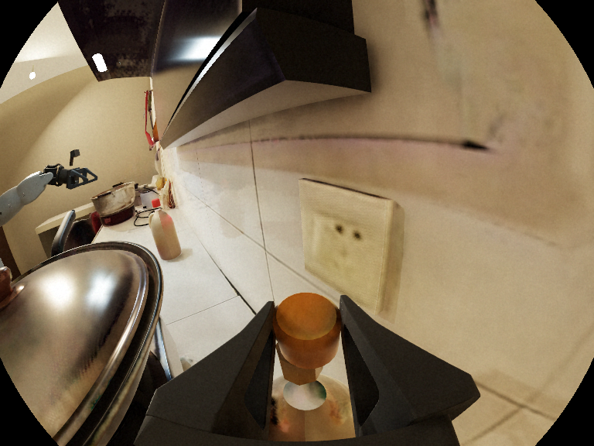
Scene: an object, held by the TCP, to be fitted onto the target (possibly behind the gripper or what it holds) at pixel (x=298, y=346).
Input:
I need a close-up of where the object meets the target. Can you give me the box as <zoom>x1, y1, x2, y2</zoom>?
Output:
<zoom>250, 280, 370, 400</zoom>
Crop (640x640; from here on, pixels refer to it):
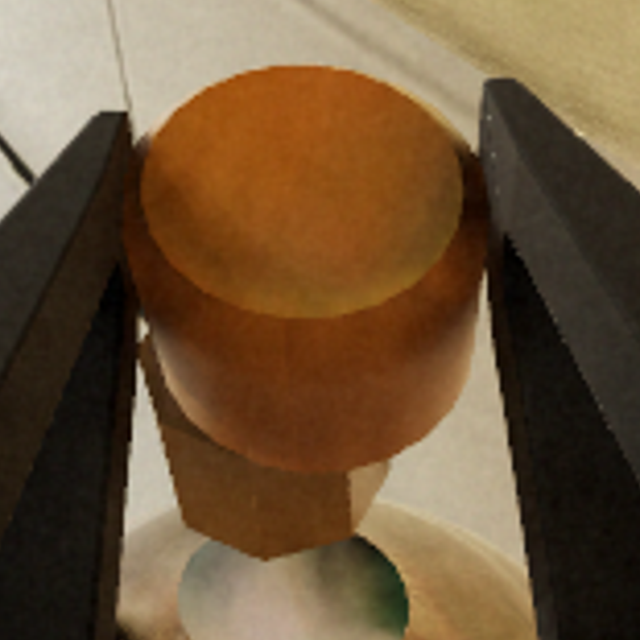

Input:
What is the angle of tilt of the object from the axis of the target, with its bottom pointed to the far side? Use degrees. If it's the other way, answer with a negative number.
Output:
9

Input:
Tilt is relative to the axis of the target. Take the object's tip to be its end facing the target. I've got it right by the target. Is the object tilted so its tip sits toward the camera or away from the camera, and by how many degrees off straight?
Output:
Tip away from the camera, 9°

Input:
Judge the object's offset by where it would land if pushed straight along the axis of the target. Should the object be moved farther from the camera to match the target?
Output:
Yes

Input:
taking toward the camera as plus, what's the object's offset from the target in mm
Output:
+3.1 mm

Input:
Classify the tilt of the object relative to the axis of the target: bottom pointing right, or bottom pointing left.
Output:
left
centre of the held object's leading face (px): [315, 332]
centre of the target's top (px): [260, 354]
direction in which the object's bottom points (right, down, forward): [0.03, 0.86, 0.51]
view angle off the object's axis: 29°
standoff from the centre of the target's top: 7.0 mm
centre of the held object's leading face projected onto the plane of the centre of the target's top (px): [318, 369]
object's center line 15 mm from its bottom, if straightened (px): [308, 243]
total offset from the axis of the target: 6.9 mm
